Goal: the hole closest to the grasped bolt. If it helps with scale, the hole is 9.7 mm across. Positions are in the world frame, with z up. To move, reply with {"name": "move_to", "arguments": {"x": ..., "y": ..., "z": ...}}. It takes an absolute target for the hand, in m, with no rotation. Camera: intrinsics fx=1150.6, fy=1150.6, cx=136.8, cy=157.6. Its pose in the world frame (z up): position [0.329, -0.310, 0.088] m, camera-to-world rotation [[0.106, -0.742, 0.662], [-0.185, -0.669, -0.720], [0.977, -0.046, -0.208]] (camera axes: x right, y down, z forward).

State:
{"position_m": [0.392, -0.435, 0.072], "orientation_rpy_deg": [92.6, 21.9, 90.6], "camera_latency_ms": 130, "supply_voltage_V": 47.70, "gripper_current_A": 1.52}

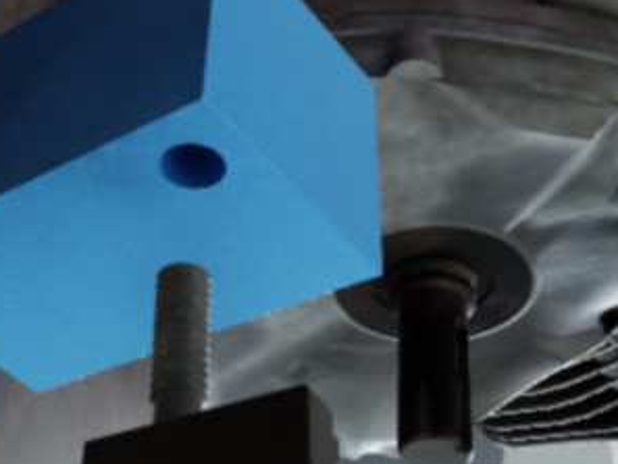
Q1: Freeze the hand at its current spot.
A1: {"name": "move_to", "arguments": {"x": 0.392, "y": -0.435, "z": 0.072}}
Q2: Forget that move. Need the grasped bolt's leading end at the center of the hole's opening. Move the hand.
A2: {"name": "move_to", "arguments": {"x": 0.406, "y": -0.426, "z": 0.073}}
